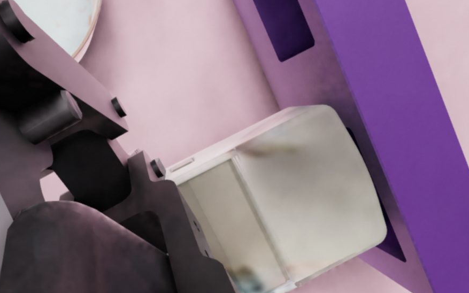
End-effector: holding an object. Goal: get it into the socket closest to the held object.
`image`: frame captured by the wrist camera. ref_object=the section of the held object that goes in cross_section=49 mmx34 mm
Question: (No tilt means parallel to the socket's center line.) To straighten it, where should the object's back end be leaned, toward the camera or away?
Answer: It should be leaned toward the camera.
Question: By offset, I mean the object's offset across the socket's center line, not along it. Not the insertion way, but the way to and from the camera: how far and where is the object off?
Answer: 12 mm too close to the camera
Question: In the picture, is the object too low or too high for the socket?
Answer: It's too high in the picture.
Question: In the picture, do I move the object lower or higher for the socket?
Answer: Move it lower in the picture.
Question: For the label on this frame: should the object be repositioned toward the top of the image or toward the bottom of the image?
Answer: Bottom
